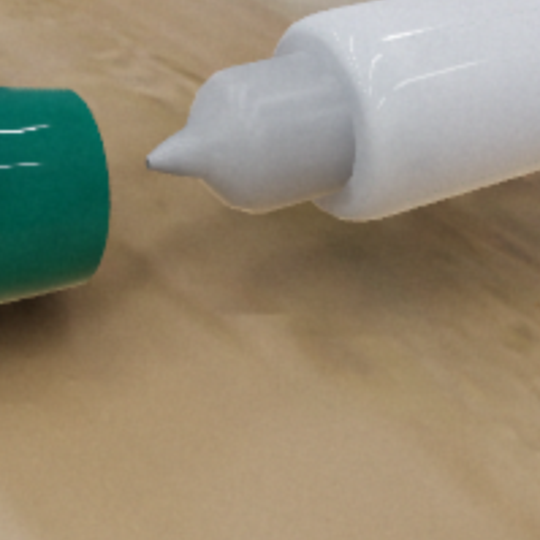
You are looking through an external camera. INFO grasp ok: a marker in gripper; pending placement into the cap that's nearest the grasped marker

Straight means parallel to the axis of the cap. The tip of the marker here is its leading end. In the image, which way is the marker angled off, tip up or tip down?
Tip down

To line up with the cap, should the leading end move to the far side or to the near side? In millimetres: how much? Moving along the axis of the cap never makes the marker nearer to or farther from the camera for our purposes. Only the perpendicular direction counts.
5 mm to the far side

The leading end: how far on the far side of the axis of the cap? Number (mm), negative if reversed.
-5

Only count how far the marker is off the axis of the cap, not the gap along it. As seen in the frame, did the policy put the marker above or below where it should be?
Above

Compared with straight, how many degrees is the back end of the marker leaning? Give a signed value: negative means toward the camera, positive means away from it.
-6.9°

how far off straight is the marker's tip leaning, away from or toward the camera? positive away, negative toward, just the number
+6.9°

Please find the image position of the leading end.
(147, 163)

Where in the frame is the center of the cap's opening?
(72, 184)

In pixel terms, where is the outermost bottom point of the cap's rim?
(79, 274)

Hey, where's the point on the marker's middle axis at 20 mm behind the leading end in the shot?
(364, 109)

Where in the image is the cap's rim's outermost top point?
(64, 97)

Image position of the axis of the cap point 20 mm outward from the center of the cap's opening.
(283, 161)

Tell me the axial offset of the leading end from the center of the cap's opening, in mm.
5

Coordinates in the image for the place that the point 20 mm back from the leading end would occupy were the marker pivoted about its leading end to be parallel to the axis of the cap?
(354, 143)

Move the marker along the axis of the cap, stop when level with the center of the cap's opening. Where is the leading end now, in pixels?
(93, 169)
